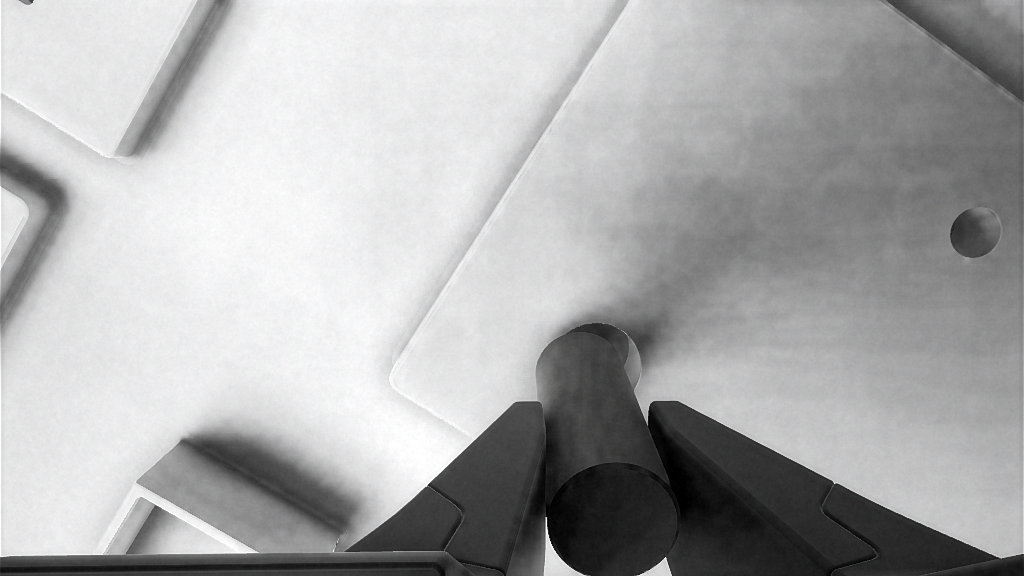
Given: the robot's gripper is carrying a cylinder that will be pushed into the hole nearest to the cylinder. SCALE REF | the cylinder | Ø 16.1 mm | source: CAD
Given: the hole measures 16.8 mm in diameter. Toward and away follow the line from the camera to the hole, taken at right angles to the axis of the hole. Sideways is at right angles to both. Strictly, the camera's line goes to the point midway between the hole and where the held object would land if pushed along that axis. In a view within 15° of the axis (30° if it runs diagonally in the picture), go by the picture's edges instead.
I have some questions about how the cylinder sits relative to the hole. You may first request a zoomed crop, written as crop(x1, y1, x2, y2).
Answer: crop(420, 240, 750, 570)
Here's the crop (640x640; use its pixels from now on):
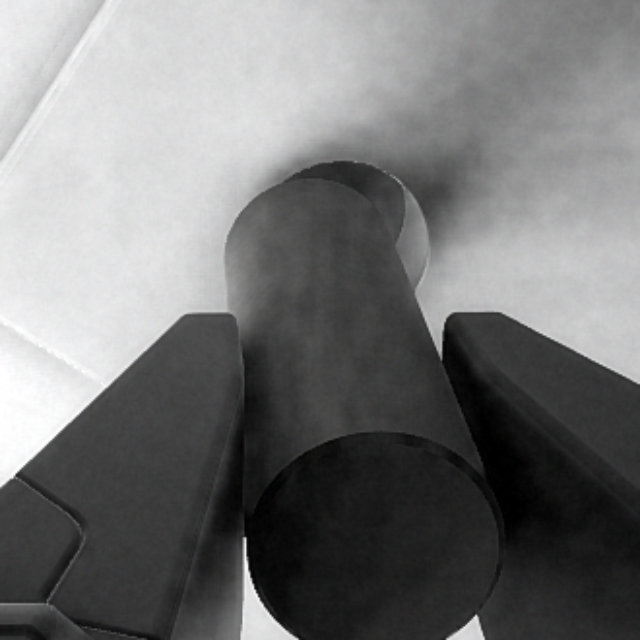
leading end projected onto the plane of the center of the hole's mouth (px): (306, 251)

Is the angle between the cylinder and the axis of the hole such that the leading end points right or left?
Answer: right

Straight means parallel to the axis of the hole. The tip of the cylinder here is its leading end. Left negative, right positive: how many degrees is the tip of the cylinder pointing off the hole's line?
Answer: 2°

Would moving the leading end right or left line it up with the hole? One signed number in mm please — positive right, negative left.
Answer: 3

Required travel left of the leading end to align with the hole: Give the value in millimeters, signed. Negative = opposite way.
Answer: -3
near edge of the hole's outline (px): (312, 166)

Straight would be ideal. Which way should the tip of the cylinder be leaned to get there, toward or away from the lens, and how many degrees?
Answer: Away from the lens, 4°

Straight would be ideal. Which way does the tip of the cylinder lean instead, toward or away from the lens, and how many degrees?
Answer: Toward the lens, 4°
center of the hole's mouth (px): (340, 247)
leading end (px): (308, 257)
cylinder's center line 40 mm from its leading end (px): (358, 475)
